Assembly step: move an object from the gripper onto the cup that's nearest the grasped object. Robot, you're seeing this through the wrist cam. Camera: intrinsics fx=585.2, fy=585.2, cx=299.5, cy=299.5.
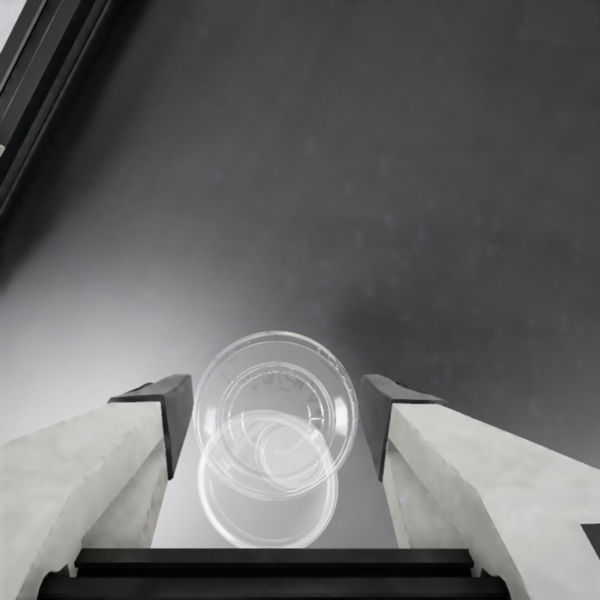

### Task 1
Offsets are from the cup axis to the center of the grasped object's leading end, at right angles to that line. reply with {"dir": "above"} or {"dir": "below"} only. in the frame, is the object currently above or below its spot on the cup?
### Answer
{"dir": "above"}
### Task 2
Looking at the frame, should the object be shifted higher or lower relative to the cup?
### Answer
Lower
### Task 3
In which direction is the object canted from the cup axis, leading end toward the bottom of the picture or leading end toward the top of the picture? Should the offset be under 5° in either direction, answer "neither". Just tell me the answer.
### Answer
neither
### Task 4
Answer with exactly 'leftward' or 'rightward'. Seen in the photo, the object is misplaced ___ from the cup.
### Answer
rightward
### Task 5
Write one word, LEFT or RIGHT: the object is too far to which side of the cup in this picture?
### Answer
RIGHT
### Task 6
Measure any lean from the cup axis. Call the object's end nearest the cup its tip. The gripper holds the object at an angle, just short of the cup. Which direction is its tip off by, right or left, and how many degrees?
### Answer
Left, 14 degrees
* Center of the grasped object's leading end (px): (275, 415)
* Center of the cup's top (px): (264, 483)
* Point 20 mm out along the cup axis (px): (244, 507)
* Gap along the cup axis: 6.9 mm
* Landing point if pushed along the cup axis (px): (281, 410)
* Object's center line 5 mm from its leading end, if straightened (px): (271, 418)
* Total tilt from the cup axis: 14°
